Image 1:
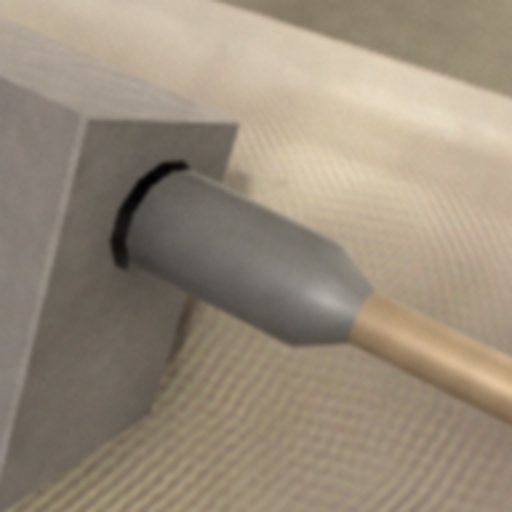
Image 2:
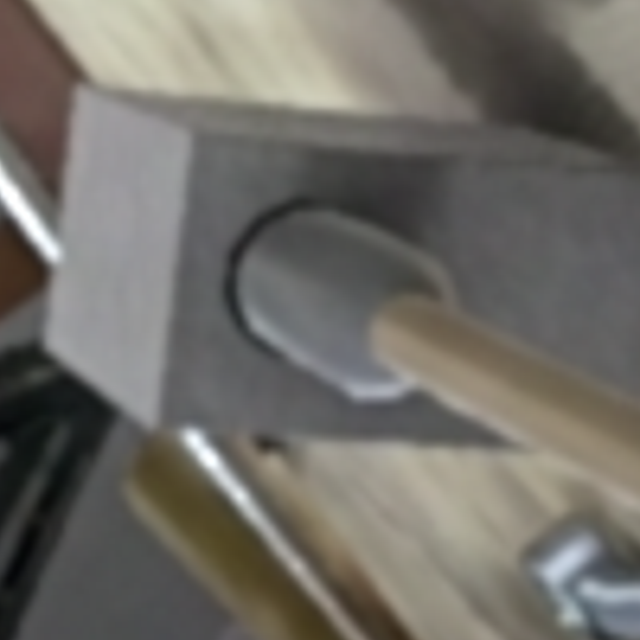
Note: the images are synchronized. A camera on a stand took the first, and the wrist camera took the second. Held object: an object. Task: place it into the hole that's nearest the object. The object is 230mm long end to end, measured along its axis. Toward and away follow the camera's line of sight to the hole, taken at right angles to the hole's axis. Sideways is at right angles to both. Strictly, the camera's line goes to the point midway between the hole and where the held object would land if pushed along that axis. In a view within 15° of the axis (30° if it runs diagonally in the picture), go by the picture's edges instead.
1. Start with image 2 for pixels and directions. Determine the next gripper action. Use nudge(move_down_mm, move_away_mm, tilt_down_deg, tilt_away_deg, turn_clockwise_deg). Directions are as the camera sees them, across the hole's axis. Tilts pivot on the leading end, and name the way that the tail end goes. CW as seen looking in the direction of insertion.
nudge(0.1, 0.2, 0, -1, 0)
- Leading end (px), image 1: (167, 220)
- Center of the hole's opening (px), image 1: (157, 217)
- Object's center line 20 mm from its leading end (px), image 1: (304, 288)
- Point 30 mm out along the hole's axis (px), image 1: (368, 318)
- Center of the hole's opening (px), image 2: (304, 280)
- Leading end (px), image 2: (307, 280)
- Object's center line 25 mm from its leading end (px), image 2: (396, 327)
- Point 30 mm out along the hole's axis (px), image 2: (409, 334)
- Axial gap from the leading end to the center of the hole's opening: 0.13 cm
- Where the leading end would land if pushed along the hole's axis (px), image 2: (303, 278)
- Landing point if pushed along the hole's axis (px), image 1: (158, 216)
